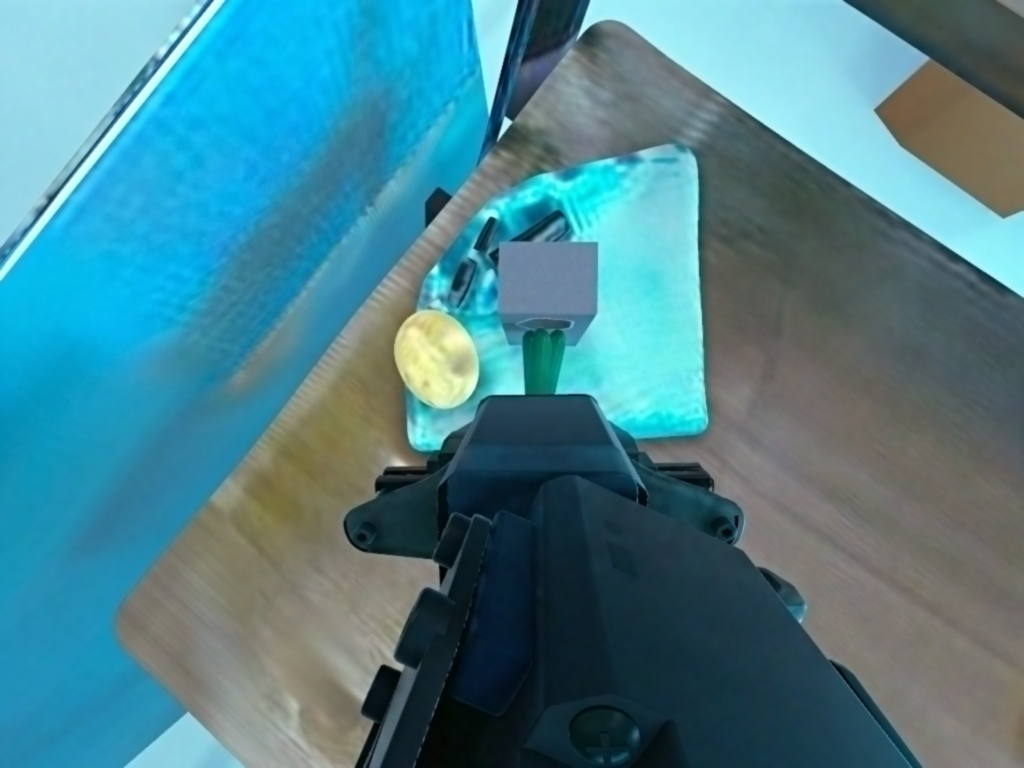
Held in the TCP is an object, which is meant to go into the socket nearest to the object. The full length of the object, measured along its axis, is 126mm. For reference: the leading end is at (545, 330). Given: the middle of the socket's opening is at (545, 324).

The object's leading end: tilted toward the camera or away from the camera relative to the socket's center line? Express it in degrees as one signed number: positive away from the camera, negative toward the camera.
0

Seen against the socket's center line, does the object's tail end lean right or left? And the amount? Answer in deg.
left, 1 degree
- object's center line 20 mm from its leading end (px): (543, 380)
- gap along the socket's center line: 1.6 mm
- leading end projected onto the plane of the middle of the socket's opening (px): (545, 326)
